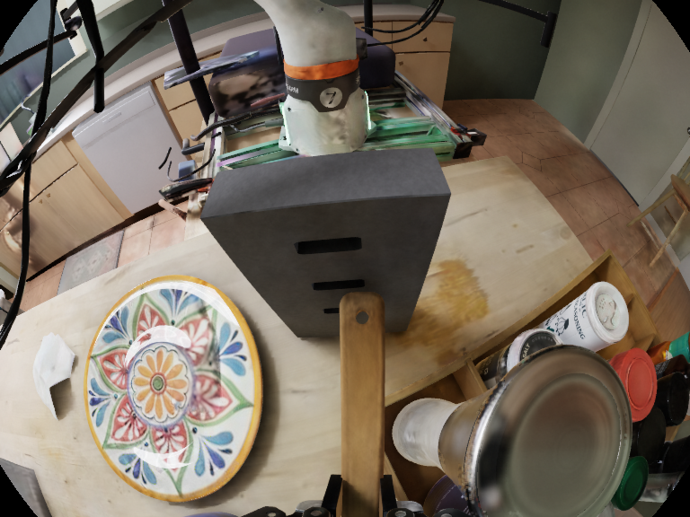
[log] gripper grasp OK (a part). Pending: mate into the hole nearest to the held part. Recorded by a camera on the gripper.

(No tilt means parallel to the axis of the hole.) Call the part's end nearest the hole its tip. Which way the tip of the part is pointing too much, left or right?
It points too much to the right.
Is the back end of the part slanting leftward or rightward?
It slants leftward.
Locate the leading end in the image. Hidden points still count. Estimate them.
(361,293)
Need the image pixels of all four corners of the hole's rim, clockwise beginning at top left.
(310,282), (364,279), (364,287), (314,290)
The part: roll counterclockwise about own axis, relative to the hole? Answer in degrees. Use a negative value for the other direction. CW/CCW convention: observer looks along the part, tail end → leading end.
1
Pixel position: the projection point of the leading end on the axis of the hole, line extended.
(338,294)
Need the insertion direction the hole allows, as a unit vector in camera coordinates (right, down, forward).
[-0.03, -0.85, 0.53]
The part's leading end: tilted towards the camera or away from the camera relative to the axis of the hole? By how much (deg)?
towards, 8 degrees
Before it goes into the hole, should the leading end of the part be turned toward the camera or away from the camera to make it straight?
away
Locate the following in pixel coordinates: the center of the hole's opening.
(338,285)
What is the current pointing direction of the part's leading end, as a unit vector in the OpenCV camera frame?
[0.01, -0.91, 0.41]
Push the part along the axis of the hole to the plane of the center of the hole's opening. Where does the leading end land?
(361,283)
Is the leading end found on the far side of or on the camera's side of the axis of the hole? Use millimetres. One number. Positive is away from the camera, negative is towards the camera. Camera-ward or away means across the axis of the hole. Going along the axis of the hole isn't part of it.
-0.6
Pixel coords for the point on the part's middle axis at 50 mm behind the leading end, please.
(362,376)
